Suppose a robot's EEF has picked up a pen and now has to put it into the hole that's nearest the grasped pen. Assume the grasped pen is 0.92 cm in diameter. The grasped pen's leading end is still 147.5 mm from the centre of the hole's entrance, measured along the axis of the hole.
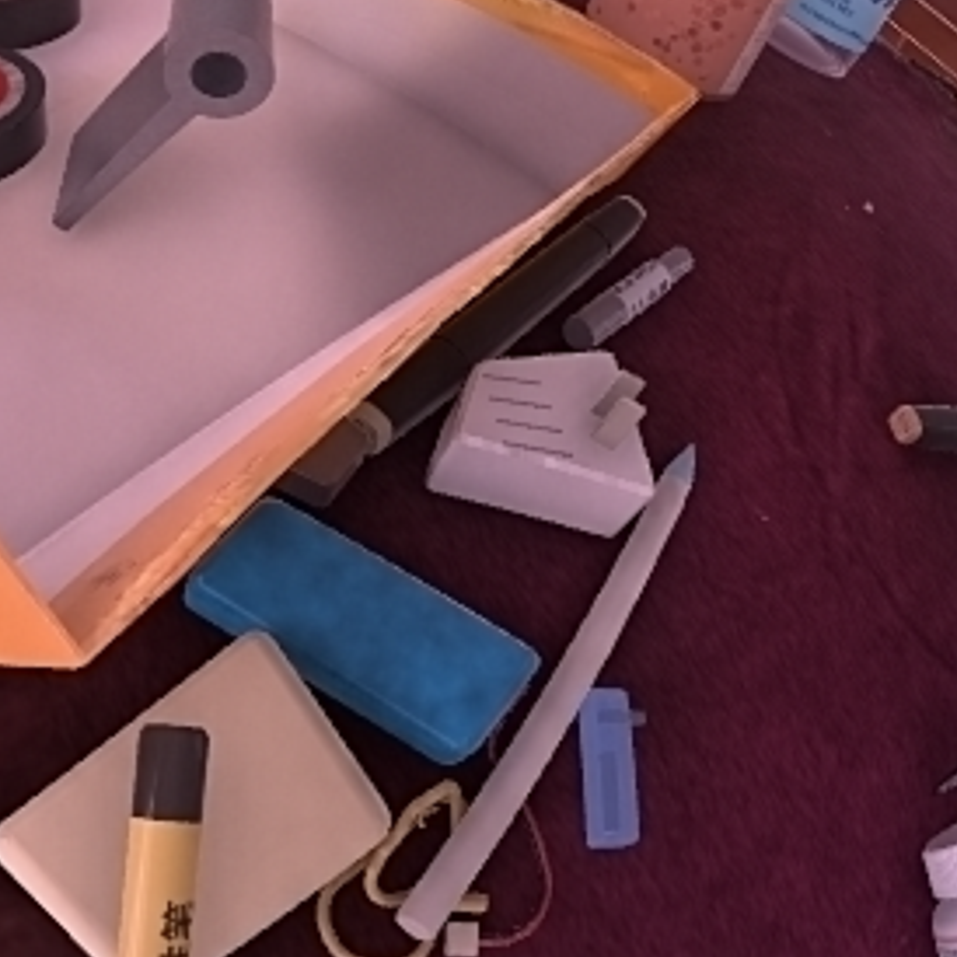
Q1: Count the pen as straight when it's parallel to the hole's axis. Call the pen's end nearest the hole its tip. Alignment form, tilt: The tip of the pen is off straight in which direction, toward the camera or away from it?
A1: The tip is off straight by 13° toward the camera.

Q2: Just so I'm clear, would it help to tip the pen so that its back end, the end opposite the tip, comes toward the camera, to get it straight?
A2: Yes

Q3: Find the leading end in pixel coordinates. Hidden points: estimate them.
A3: (175, 726)

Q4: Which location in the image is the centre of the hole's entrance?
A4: (218, 75)

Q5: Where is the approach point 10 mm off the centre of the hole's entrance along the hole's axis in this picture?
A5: (217, 97)

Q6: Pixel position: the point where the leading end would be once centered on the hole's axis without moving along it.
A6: (176, 727)

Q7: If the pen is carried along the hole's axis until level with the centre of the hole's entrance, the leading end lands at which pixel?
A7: (218, 73)
